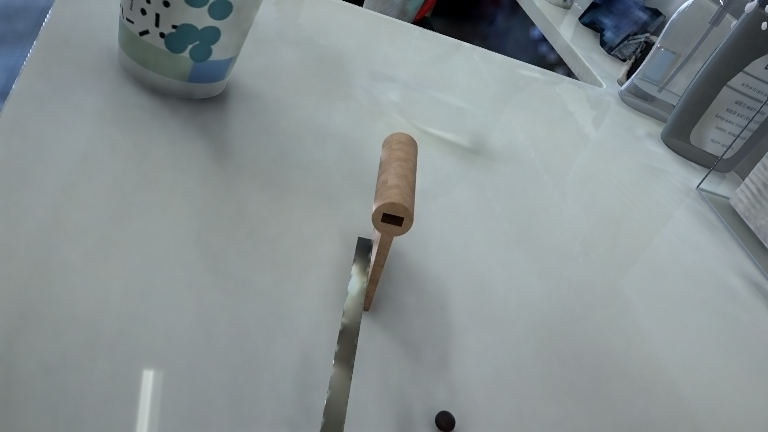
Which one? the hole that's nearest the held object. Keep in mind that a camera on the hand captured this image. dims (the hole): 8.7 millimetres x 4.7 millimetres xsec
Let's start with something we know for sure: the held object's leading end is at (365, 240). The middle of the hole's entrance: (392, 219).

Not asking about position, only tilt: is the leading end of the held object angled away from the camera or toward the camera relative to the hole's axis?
Away
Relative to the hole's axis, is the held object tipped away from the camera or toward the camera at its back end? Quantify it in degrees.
2° toward
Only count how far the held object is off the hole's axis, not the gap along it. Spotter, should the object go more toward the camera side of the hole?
No
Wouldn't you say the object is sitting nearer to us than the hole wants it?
Yes
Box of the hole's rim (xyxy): [380, 212, 404, 227]
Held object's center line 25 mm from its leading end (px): (358, 281)
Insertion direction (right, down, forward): [0.07, -0.55, 0.83]
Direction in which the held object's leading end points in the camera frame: [0.08, -0.52, 0.85]
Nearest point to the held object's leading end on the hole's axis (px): (388, 255)
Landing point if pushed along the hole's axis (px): (370, 205)
